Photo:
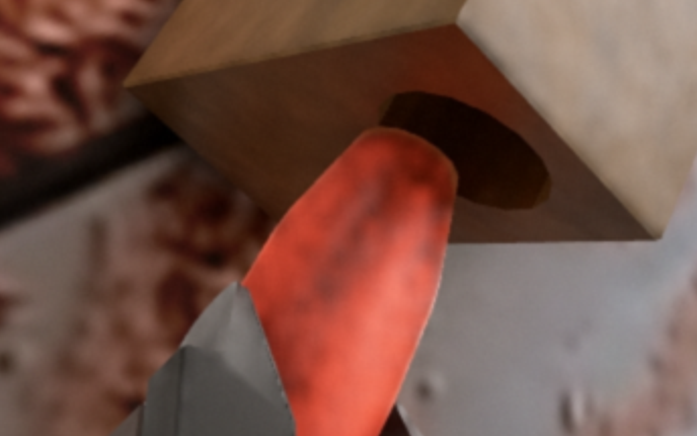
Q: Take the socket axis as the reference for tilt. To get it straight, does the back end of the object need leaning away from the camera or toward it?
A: Away from the camera

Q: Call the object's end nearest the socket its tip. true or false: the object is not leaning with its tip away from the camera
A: false

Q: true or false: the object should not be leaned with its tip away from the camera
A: true

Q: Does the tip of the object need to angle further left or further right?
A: Further right

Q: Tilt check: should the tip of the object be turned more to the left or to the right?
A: right

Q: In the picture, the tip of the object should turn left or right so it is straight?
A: right

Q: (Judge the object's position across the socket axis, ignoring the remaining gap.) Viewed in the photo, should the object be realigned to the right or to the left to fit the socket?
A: Right

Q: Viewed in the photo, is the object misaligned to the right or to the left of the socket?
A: Left

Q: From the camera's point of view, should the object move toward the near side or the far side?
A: Toward the near side.

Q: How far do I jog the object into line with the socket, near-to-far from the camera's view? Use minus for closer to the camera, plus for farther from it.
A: -1.7 mm
